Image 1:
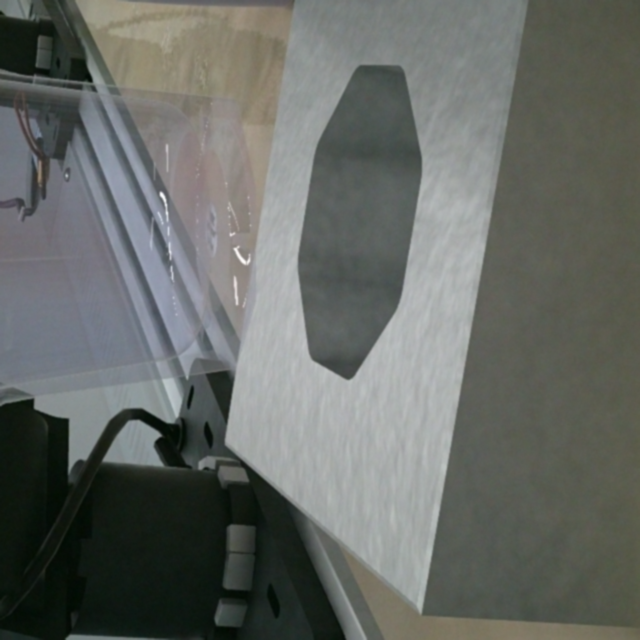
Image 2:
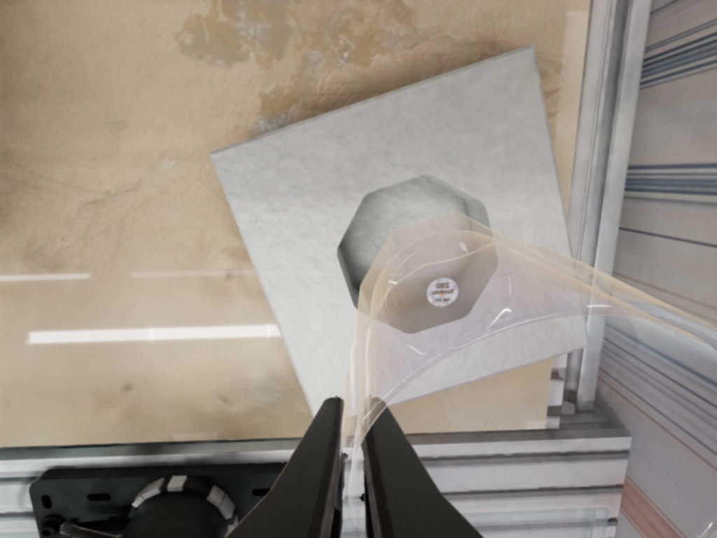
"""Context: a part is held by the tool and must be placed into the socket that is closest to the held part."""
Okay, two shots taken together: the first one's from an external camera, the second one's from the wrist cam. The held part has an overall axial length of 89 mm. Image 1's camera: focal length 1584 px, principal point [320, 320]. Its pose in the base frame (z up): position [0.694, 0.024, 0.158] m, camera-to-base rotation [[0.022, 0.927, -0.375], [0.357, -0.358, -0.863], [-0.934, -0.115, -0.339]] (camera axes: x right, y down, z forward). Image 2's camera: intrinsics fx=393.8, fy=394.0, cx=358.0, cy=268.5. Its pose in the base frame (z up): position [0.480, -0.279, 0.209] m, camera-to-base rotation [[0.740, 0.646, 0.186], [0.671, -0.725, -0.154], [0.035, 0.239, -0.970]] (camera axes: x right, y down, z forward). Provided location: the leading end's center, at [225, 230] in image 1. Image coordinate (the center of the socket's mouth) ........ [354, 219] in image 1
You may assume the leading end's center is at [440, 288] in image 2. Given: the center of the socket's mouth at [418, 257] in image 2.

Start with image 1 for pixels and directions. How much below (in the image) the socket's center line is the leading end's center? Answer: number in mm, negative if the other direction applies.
+6.8
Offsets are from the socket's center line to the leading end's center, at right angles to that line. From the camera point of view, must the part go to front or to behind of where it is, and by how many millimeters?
To behind, 1.1 mm
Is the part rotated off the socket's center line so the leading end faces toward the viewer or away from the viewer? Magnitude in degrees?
Toward, 3°
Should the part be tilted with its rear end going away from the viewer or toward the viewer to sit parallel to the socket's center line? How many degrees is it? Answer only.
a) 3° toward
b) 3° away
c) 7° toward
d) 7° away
a
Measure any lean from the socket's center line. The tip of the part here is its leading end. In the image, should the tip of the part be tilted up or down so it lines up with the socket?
down
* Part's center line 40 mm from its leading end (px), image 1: [48, 233]
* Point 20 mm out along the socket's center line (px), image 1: [273, 207]
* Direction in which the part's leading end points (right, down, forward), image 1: [0.96, -0.03, 0.28]
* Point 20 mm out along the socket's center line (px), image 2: [426, 267]
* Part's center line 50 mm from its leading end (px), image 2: [481, 366]
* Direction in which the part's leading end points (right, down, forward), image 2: [-0.04, -0.39, 0.92]
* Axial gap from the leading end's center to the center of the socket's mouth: 31.1 mm
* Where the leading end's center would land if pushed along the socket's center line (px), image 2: [425, 270]
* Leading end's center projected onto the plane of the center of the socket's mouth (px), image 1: [351, 248]
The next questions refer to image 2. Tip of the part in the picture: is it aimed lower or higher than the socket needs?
higher
